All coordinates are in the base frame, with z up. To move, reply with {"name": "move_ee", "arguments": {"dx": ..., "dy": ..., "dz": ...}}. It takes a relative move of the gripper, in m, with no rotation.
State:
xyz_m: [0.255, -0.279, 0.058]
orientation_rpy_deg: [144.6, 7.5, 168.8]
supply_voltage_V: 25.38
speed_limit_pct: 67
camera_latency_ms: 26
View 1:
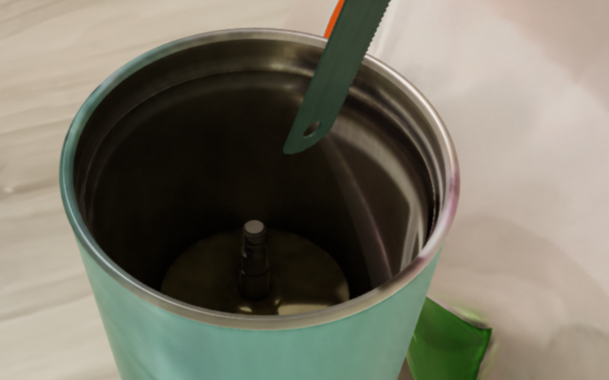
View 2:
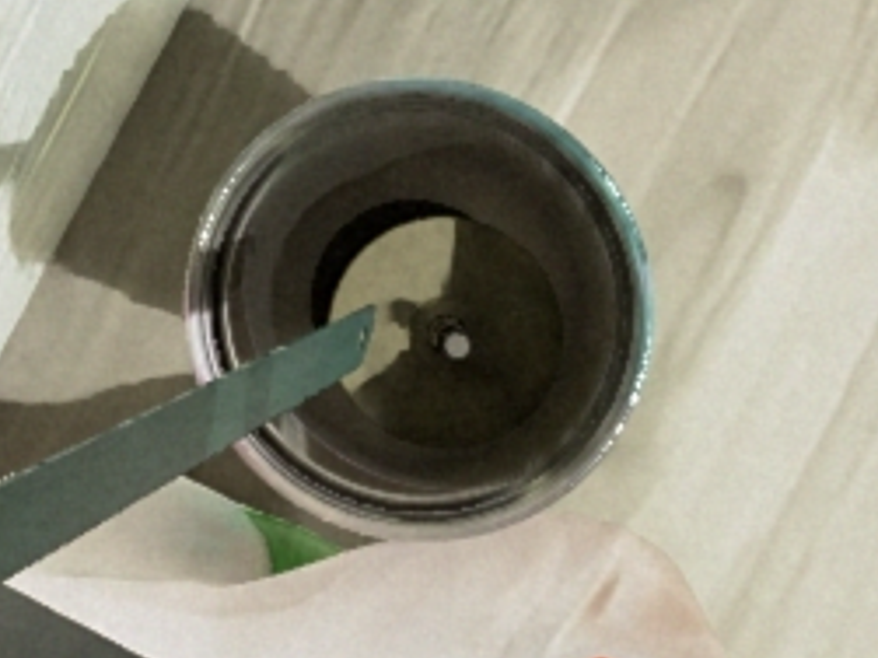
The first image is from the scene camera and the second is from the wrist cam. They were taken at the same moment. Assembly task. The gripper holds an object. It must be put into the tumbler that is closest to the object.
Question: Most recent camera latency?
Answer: 26 ms
